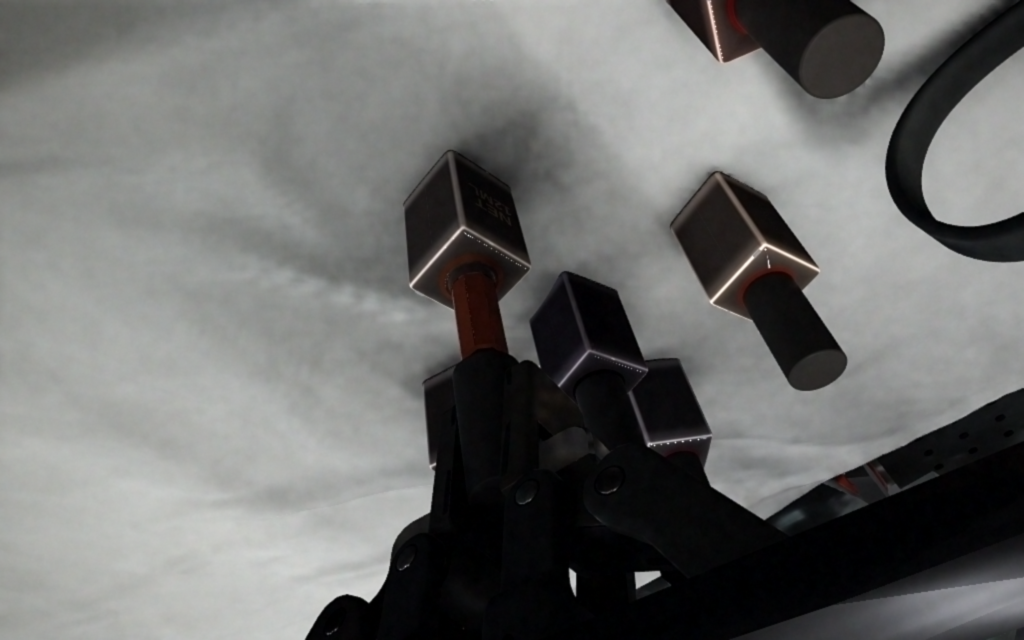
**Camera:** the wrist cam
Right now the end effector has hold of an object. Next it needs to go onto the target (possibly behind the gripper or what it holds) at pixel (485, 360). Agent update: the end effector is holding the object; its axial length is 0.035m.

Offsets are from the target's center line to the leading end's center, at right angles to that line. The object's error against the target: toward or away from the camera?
Toward
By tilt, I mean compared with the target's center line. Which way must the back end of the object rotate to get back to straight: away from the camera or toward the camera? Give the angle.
Toward the camera, 2.7°
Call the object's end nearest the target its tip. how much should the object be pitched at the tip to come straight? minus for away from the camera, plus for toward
-2.7°
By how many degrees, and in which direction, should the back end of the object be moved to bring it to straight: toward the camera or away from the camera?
2.7°, toward the camera
